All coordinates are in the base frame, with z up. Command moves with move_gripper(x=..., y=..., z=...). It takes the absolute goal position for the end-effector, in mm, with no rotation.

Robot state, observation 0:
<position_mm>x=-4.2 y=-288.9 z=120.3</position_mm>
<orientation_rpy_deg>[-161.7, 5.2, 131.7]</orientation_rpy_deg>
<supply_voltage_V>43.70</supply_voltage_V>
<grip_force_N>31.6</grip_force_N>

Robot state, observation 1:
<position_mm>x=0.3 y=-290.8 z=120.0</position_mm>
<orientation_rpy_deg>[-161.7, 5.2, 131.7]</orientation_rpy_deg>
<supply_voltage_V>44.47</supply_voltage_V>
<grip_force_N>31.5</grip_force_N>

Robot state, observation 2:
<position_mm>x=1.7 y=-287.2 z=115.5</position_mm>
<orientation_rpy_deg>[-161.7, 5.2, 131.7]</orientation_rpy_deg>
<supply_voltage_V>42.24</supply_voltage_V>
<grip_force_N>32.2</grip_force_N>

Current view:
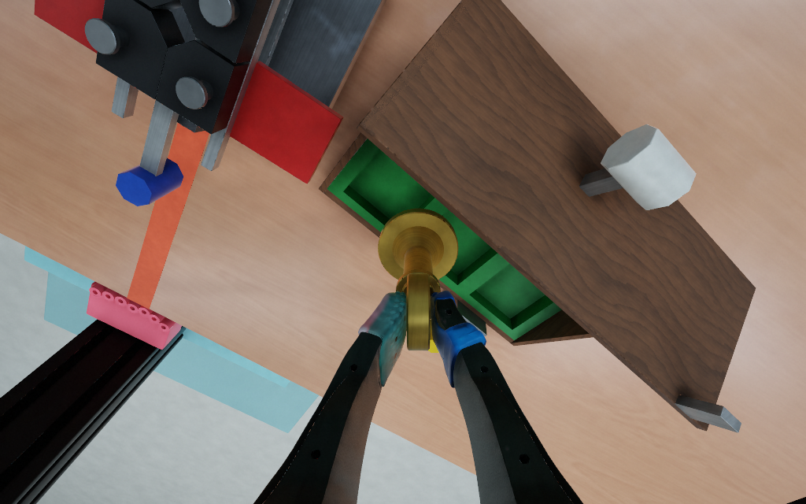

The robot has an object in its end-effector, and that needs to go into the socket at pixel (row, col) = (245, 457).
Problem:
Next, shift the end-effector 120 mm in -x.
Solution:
move_gripper(x=-118.3, y=-287.2, z=115.5)
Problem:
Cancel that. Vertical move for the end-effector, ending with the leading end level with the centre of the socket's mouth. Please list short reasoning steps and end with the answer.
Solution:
Now at x=1.7 y=-287.2 z=115.5
Move by x=0.0 y=0.0 z=-42.6
x: 1.7 + 0.0 = 1.7
y: -287.2 + 0.0 = -287.2
z: 115.5 - 42.6 = 72.9
=> move_gripper(x=1.7, y=-287.2, z=72.9)
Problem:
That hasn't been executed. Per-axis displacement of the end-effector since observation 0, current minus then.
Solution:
x=5.9 y=1.7 z=-4.8
